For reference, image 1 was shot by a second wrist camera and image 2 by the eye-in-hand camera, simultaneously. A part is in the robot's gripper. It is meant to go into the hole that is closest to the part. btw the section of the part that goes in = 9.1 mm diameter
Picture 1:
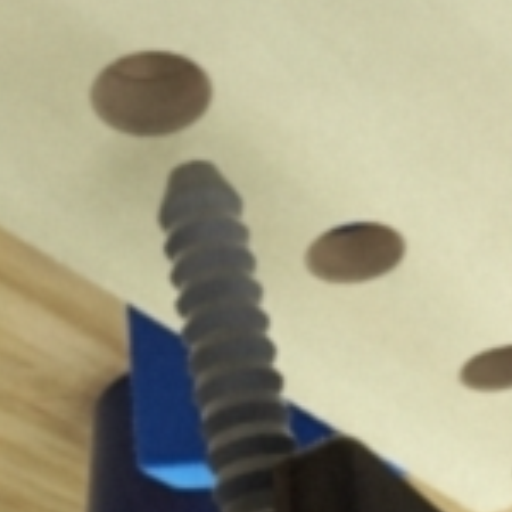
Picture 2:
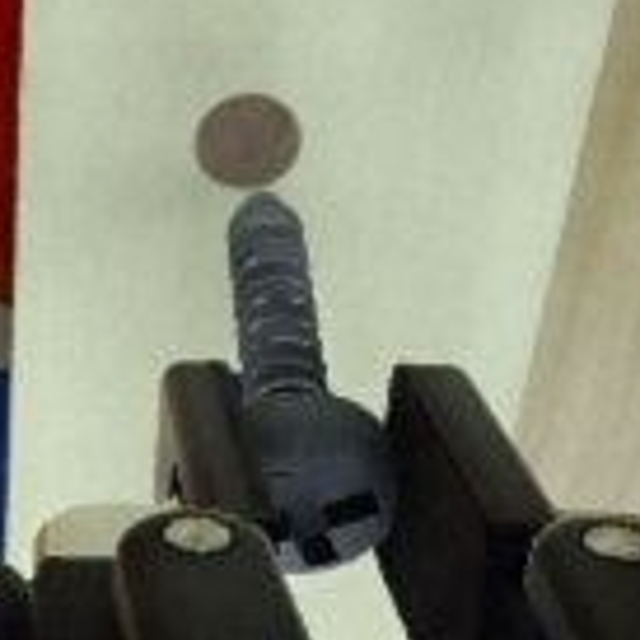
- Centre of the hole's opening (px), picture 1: (151,95)
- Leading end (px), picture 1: (193,175)
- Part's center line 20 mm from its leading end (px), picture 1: (228,341)
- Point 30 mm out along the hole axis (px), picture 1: (171,325)
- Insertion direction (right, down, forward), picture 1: [-0.10, -0.83, 0.55]
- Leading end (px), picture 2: (261,210)
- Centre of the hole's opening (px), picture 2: (247,142)
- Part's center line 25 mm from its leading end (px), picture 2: (280,349)
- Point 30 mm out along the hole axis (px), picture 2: (272,266)
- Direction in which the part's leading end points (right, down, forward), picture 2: [0.05, -0.67, 0.74]
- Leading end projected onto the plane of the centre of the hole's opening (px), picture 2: (254,173)
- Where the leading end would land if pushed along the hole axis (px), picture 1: (186,109)
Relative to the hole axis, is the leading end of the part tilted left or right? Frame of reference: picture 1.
Left
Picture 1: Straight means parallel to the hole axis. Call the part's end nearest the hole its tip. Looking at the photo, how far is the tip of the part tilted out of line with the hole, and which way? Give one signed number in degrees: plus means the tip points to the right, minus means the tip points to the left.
-5°
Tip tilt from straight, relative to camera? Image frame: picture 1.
7° toward the camera.
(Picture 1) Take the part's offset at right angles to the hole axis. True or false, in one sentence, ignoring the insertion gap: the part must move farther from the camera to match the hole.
False, it must not move farther from the camera.
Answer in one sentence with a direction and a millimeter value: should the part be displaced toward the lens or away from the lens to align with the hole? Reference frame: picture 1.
It should be displaced 2.7 mm toward the lens.
